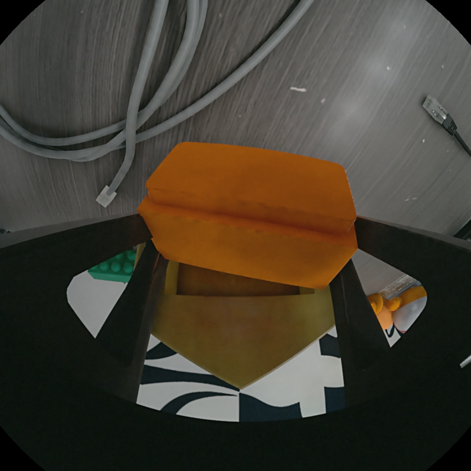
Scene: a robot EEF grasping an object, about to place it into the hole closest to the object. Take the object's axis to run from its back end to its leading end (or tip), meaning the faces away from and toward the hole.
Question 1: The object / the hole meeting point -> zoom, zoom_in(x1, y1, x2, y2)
zoom_in(100, 90, 360, 350)
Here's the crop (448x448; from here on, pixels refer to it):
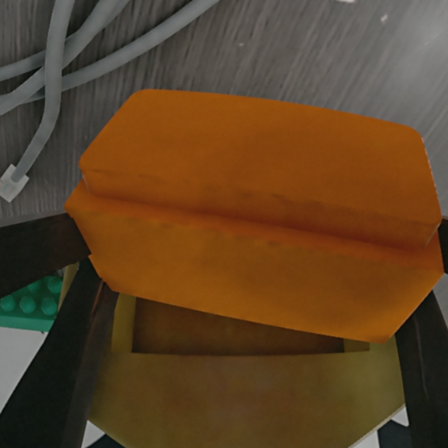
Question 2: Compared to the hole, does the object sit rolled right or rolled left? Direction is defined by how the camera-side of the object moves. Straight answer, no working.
left
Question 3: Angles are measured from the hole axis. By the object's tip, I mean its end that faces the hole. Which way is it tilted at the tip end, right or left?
right
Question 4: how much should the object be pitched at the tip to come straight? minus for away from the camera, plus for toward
-10°
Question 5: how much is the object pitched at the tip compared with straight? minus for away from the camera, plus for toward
+10°
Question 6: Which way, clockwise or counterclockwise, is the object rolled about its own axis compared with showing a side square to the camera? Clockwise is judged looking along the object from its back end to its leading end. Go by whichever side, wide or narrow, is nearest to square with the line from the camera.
clockwise
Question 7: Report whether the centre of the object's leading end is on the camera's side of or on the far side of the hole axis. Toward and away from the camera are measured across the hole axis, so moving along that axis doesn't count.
far side
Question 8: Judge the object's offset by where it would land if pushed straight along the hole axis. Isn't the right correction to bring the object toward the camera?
Yes
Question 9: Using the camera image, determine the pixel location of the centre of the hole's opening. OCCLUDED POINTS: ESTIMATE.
(242, 288)
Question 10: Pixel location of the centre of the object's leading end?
(255, 257)
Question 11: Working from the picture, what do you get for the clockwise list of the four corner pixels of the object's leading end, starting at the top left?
(154, 190), (382, 229), (384, 345), (105, 289)
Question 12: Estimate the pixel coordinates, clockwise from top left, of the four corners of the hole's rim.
(126, 228), (353, 230), (370, 351), (110, 351)
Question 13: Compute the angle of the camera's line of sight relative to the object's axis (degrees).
36 degrees
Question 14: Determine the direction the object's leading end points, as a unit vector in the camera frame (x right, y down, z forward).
[0.00, 0.60, 0.80]
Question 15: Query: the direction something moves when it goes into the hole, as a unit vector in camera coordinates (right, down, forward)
[-0.03, 0.45, 0.90]
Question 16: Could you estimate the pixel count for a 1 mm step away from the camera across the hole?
3.6
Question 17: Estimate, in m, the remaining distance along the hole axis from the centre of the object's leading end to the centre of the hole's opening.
0.011 m
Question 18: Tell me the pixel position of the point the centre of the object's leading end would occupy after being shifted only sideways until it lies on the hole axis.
(244, 271)
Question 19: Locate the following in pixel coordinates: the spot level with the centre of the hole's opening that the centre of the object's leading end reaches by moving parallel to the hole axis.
(251, 275)
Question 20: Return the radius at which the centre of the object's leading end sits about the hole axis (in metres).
0.005 m
